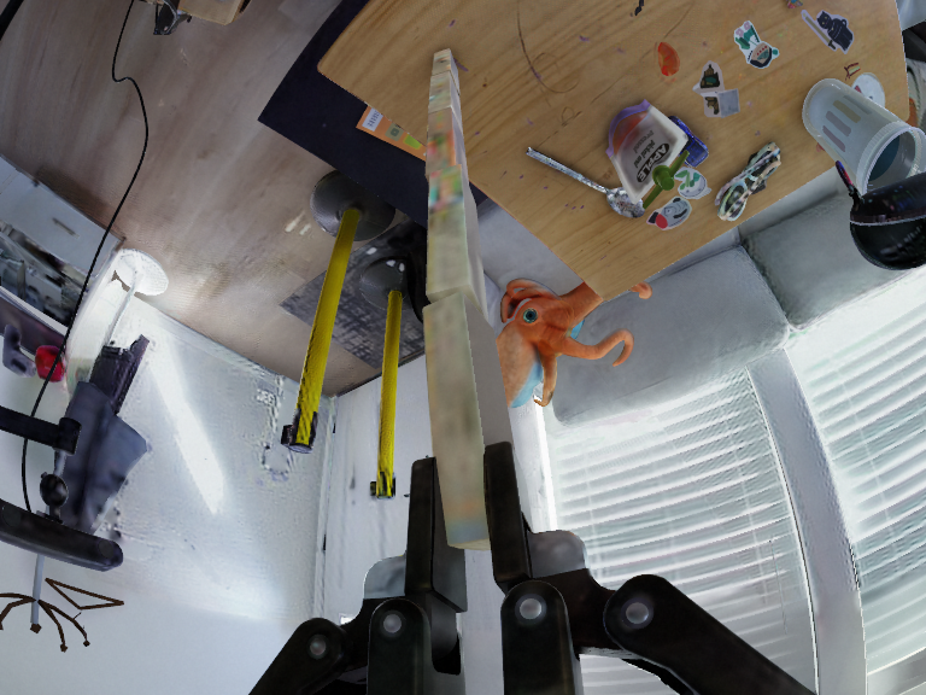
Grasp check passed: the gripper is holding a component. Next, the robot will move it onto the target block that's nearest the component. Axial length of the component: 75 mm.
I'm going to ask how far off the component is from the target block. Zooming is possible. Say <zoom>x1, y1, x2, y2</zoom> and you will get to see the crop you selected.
<zoom>260, 220, 640, 600</zoom>
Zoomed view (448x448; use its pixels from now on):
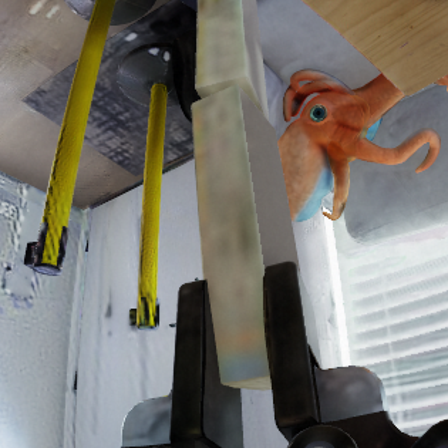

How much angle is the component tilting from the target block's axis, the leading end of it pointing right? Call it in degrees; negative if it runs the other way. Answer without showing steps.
-3

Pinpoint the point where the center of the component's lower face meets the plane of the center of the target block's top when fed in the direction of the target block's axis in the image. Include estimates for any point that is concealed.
x=234, y=114

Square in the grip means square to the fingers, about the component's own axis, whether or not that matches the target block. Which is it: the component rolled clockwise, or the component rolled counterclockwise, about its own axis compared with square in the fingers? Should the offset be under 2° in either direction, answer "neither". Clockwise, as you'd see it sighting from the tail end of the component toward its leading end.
counterclockwise

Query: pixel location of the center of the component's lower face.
x=234, y=116

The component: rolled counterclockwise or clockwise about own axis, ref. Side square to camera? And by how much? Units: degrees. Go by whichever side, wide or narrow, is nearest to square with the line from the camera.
24° counterclockwise

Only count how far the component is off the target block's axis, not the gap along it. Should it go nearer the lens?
Yes

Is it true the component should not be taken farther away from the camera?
Yes

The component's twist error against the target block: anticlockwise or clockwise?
The twist error is anticlockwise.

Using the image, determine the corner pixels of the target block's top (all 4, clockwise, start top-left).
x=193, y=88, x=247, y=75, x=270, y=128, x=223, y=139
